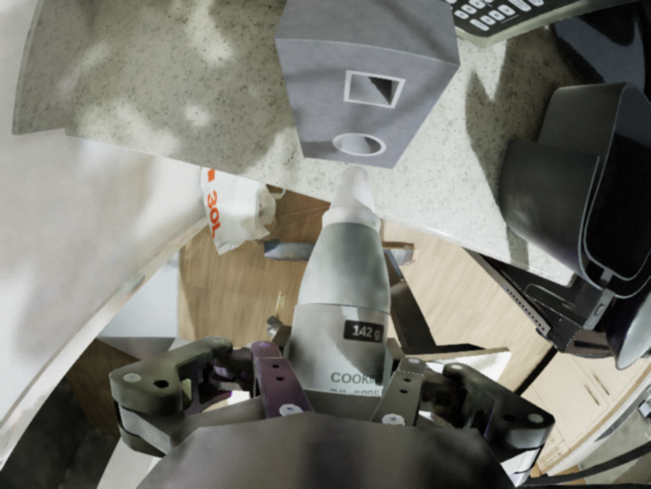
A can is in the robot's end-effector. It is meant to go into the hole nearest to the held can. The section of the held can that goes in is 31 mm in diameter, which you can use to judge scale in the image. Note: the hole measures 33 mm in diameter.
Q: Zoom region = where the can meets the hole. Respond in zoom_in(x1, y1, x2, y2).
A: zoom_in(230, 50, 530, 350)
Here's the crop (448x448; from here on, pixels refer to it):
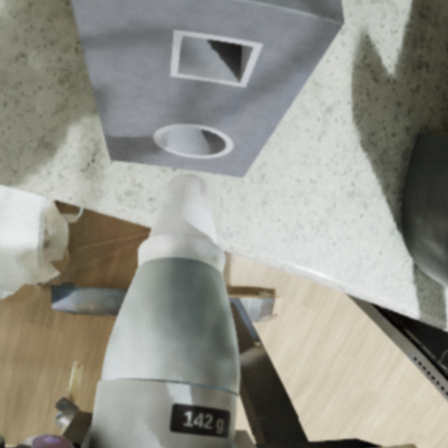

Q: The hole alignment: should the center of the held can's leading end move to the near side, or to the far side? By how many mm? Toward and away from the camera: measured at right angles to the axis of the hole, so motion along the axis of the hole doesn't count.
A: 9 mm to the far side

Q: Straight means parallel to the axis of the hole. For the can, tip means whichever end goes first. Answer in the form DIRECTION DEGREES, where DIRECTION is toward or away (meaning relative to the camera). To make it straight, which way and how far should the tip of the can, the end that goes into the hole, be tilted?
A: toward 17.1

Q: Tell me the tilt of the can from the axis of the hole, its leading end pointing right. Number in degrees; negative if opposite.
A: -1.4

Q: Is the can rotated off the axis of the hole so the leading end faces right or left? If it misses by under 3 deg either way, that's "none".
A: none

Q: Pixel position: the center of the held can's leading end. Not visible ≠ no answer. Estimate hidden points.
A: (188, 182)

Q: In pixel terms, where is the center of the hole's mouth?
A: (193, 142)

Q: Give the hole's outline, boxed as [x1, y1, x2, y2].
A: [160, 127, 226, 155]

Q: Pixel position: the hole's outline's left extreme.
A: (160, 138)

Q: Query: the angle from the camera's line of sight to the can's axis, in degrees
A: 54.0

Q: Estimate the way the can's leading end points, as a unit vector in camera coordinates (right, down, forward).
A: [0.12, -0.93, 0.35]

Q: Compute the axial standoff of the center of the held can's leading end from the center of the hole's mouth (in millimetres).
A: 24

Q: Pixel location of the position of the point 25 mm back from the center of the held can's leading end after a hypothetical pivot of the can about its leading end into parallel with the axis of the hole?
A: (182, 234)

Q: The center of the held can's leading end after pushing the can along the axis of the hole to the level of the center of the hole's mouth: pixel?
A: (193, 134)
